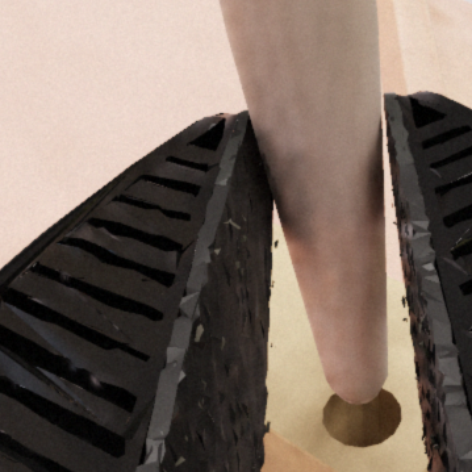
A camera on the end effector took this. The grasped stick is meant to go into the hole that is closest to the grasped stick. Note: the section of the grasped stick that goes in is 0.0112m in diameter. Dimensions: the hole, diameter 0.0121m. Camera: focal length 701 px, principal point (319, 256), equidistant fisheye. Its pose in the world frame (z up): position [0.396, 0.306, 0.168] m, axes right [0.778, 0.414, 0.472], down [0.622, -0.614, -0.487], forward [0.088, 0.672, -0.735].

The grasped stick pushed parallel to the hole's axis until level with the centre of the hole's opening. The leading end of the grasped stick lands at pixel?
(360, 413)
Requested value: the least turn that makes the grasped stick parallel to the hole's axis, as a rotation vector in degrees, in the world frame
[-7, -1, -5]
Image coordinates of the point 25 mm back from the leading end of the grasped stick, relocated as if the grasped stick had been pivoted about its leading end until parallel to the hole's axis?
(351, 252)
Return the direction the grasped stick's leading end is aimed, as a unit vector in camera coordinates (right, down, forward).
[0.12, 0.65, 0.75]
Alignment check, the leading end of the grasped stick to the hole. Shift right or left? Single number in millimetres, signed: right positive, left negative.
0
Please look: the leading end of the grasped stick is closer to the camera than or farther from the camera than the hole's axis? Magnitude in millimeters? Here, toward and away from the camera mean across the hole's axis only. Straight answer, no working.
0 mm
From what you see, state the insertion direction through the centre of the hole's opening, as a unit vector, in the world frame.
[0.59, 0.00, -0.81]
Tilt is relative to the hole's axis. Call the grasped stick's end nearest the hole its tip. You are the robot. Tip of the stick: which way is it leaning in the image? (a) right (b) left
a
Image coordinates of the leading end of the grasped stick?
(358, 385)
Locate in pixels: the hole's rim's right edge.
(402, 412)
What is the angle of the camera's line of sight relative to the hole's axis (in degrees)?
37
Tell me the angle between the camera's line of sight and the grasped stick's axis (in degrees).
30
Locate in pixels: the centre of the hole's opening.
(362, 414)
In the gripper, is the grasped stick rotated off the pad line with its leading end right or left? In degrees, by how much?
0 deg
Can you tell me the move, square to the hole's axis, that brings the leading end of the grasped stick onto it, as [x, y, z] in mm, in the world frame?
[0.2, -0.1, 0.2]
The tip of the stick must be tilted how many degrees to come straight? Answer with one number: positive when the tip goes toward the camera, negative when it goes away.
+9°
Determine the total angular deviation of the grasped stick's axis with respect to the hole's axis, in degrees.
9
